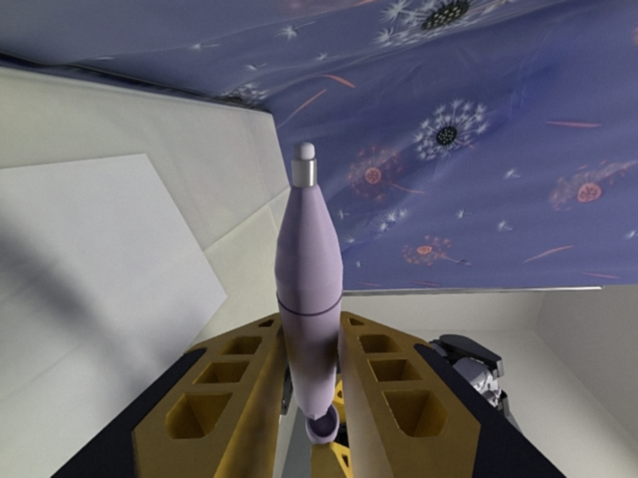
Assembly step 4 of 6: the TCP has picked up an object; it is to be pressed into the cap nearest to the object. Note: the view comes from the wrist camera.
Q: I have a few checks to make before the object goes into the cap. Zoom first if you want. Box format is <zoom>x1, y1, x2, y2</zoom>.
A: <zoom>220, 338, 360, 478</zoom>
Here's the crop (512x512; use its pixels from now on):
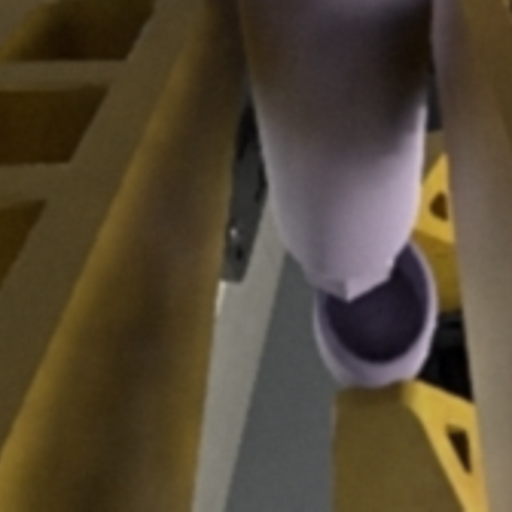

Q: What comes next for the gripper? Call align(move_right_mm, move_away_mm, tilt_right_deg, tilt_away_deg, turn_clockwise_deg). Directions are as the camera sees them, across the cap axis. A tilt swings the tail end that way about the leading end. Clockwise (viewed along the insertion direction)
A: align(5.8, 1.7, 3, 1, 0)
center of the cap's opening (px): (376, 293)
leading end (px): (347, 231)
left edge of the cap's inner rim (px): (324, 283)
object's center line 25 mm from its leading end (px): (344, 154)
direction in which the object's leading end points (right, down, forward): [0.01, 0.85, 0.53]
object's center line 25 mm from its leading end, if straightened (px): (353, 153)
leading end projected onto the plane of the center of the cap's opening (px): (342, 299)
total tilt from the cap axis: 3 degrees
